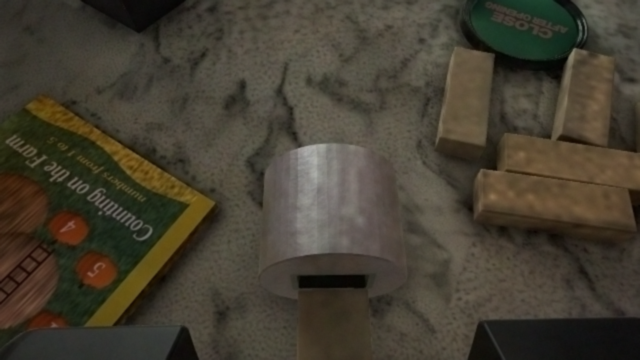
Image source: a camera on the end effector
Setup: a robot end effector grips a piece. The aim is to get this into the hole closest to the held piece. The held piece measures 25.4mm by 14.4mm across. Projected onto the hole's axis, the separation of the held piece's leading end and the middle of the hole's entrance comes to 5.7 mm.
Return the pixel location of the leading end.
[333, 294]

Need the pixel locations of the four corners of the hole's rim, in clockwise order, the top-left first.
[296, 275], [369, 274], [366, 287], [298, 288]

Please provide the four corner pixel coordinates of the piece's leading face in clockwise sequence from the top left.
[297, 289], [368, 287], [366, 299], [300, 300]

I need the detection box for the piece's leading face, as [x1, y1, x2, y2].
[297, 287, 368, 300]

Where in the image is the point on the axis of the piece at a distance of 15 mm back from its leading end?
[334, 336]

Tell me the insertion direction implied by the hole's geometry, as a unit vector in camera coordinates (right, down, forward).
[-0.01, -0.86, 0.51]

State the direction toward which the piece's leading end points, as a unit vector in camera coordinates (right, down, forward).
[-0.01, -0.85, 0.52]

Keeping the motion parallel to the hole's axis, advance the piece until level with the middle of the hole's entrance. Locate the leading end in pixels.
[332, 279]

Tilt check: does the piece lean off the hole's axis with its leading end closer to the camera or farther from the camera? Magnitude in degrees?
1° farther

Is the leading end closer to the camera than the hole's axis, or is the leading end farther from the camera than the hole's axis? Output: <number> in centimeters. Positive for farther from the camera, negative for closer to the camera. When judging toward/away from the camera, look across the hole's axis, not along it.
-0.3

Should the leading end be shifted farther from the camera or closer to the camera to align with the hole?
Farther

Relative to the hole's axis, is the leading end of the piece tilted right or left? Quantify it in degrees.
0°
